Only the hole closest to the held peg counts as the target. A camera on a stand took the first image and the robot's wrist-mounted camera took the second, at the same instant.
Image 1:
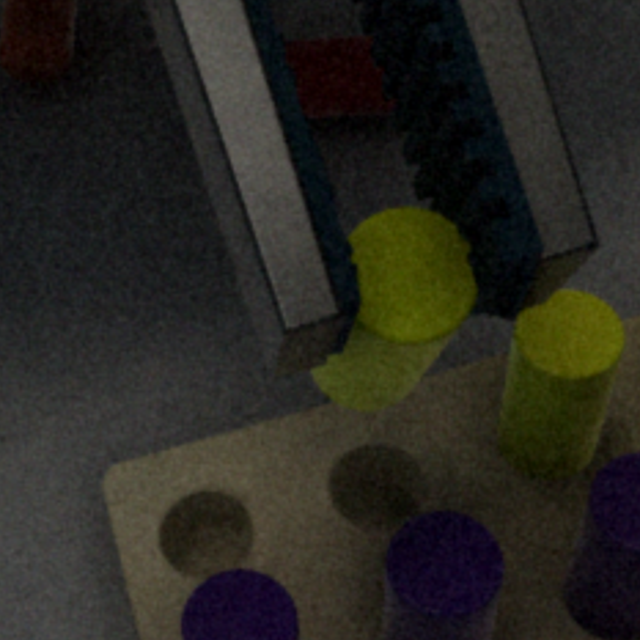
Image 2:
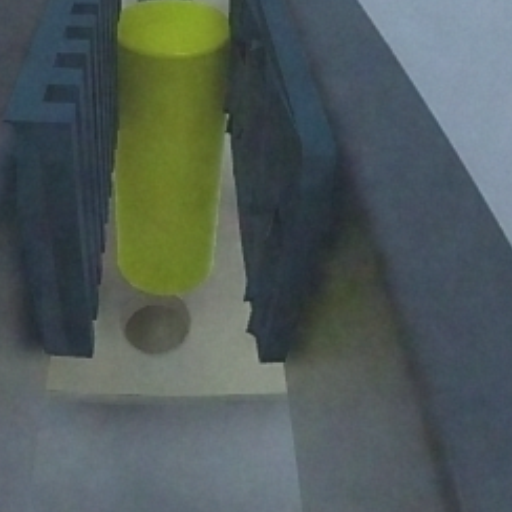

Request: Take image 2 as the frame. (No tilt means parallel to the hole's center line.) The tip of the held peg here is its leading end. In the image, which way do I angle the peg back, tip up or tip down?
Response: Tip up
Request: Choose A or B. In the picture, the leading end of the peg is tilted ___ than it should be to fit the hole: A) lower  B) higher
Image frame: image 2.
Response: A
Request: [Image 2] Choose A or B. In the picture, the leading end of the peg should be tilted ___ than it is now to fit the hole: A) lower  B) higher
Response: B
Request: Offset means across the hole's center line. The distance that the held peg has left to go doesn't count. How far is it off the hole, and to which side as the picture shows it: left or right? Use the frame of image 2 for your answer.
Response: 1.8 mm to the right
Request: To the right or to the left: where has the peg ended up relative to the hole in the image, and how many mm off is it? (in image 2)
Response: To the right, 1.8 mm
